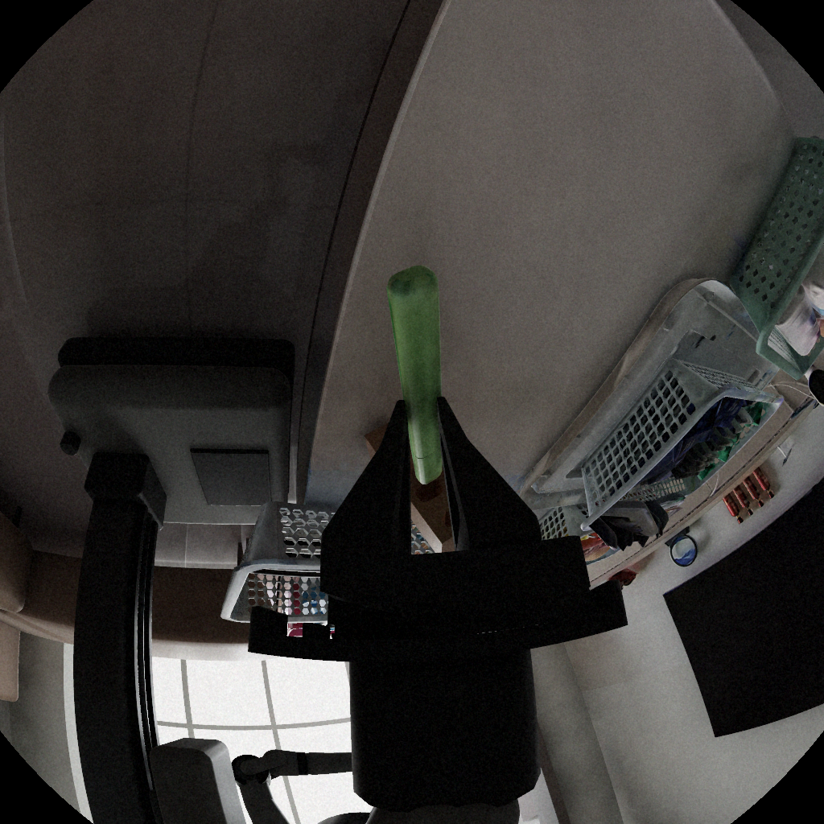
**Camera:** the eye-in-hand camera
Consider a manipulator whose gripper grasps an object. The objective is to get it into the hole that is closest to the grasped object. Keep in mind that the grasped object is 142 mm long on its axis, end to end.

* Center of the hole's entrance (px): (429, 490)
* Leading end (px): (429, 475)
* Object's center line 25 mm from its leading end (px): (427, 457)
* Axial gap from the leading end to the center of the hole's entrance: 0.0197 m
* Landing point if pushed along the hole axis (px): (429, 490)
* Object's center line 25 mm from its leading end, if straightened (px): (428, 453)

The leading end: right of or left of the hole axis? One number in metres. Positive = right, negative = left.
0.0002

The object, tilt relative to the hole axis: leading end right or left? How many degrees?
1 degree right

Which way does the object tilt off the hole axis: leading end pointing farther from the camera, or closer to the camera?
Farther
